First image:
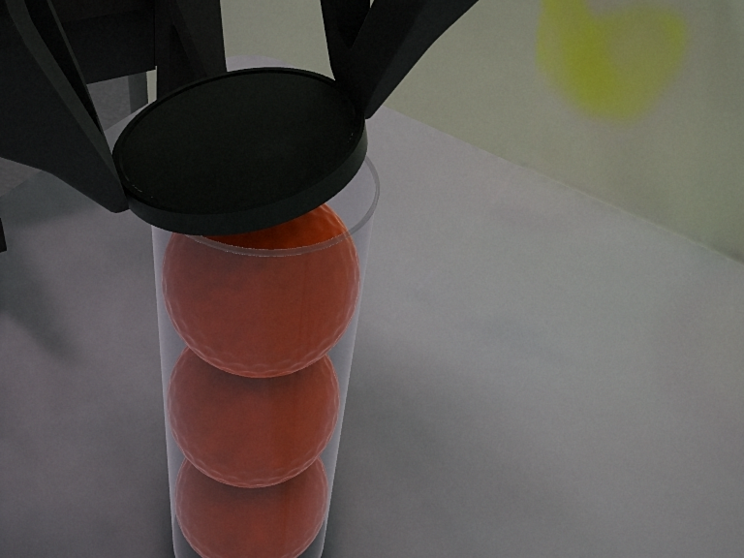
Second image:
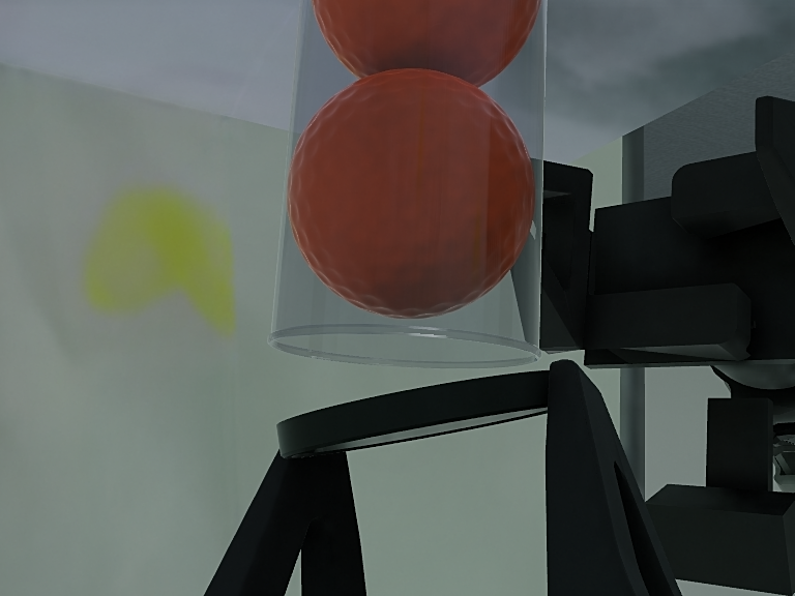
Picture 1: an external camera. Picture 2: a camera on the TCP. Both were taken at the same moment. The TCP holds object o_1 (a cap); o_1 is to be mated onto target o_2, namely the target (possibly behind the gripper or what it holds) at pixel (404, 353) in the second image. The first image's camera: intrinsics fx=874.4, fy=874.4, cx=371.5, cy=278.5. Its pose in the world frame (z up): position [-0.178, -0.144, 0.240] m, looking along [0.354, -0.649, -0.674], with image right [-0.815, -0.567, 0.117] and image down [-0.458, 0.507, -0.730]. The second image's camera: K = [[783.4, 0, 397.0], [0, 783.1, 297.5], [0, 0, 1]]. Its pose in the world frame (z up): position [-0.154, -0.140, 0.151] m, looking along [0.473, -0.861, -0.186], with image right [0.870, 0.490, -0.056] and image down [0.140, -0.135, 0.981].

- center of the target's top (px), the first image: (265, 175)
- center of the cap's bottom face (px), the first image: (243, 154)
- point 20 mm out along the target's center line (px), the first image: (269, 87)
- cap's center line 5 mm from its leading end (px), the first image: (237, 132)
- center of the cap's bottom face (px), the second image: (422, 401)
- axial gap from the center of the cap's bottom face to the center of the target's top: 8.1 mm
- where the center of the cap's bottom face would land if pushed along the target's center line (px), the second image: (425, 351)
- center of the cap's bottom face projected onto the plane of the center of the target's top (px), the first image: (242, 189)
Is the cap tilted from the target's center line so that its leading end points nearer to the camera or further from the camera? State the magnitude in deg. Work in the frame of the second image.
further, 1°
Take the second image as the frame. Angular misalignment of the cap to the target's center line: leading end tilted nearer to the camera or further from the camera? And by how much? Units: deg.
further, 1°
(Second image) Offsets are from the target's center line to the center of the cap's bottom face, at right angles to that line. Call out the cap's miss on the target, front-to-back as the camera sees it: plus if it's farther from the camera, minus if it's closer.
-5.4 mm
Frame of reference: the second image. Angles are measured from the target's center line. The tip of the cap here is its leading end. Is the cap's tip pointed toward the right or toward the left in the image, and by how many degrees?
Toward the left, 13°
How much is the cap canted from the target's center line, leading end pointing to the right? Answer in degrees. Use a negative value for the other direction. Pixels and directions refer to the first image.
13
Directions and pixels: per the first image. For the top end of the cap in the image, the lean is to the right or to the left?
left
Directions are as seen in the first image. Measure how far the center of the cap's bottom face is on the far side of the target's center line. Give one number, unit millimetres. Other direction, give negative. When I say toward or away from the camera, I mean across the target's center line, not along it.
-4.8
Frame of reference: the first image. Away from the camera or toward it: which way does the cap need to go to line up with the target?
away
